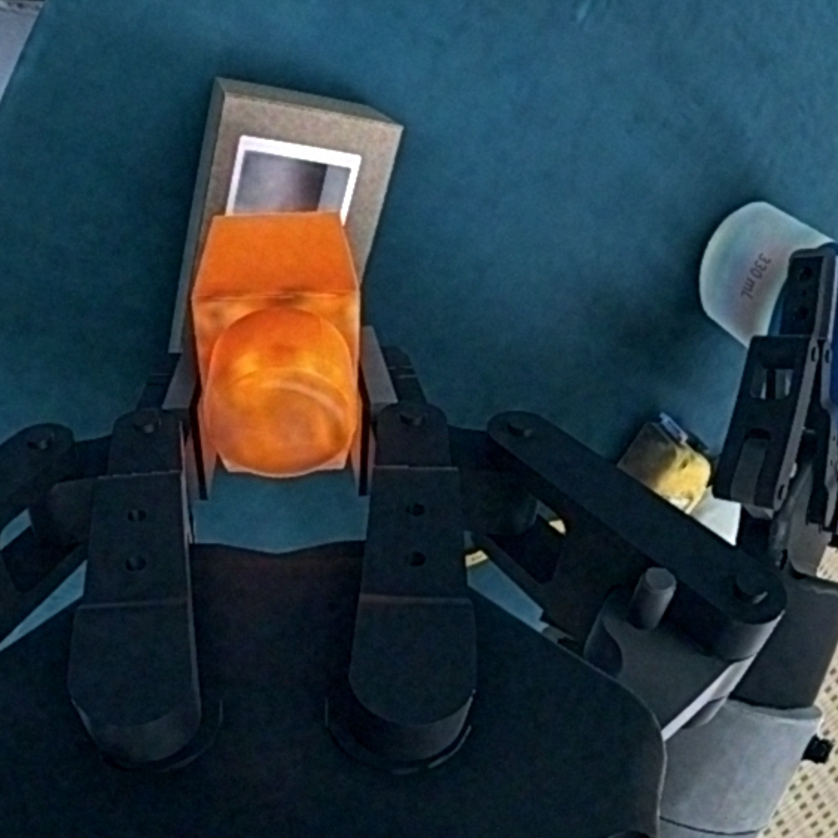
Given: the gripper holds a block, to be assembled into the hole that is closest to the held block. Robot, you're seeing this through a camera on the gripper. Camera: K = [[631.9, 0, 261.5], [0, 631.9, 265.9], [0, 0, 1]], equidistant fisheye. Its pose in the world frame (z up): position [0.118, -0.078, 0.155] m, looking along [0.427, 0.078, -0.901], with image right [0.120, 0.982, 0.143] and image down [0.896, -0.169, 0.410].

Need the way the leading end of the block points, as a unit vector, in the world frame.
[0.01, 0.17, -0.99]
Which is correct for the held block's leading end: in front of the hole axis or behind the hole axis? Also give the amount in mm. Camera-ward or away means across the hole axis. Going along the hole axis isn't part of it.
4.6 mm behind
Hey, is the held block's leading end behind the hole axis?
Yes
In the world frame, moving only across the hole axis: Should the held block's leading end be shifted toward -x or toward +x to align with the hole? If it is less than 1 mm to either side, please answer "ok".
-x
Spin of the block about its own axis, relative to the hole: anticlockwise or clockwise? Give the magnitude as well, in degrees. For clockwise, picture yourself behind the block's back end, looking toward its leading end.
14° anticlockwise
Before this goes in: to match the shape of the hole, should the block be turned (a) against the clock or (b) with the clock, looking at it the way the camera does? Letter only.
b
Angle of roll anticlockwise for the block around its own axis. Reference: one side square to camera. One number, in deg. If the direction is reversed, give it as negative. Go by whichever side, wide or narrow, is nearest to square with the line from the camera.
+2
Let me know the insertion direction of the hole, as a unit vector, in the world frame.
[0.00, 0.00, -1.00]
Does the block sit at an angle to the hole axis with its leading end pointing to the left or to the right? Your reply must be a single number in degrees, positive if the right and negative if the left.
+9
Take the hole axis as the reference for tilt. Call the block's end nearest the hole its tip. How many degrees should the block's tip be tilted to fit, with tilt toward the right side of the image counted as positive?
-9°
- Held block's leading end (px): [281, 327]
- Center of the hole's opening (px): [276, 262]
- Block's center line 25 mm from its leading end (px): [281, 384]
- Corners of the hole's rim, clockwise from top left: [244, 149], [352, 167], [302, 359], [206, 349]
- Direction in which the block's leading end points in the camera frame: [0.03, -0.42, 0.91]
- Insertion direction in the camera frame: [-0.14, -0.41, 0.90]
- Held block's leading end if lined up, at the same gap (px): [293, 306]
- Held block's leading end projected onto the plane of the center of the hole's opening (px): [265, 281]
